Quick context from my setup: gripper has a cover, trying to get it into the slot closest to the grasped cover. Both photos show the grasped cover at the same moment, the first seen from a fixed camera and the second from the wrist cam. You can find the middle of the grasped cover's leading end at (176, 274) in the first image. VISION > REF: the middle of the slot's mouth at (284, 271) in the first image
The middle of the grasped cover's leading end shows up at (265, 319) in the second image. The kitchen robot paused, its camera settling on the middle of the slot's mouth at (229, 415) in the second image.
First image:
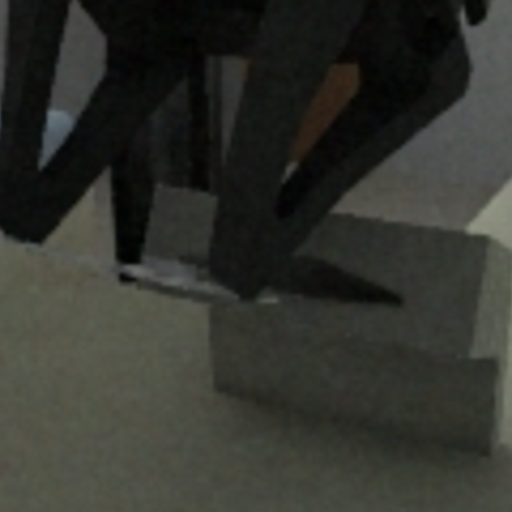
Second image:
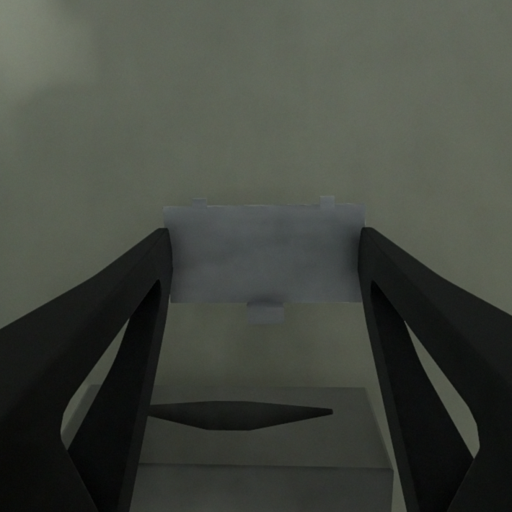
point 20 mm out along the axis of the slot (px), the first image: (244, 263)
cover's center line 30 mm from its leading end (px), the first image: (89, 256)
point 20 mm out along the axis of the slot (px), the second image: (227, 358)
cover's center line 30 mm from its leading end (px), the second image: (263, 226)
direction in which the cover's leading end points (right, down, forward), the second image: [0.03, 0.97, 0.22]
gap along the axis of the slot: 29.2 mm
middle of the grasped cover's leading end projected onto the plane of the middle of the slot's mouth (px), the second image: (267, 401)
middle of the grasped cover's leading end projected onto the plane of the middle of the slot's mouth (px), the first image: (240, 285)
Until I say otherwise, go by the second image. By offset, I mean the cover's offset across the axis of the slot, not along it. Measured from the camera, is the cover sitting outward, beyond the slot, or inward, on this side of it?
Outward
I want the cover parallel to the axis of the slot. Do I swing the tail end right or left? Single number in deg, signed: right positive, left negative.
0.3
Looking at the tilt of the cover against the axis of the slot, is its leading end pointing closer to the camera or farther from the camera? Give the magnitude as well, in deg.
farther, 0.5°
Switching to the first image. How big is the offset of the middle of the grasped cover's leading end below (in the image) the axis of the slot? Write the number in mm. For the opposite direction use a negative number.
5.4
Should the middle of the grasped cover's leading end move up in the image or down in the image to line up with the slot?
up
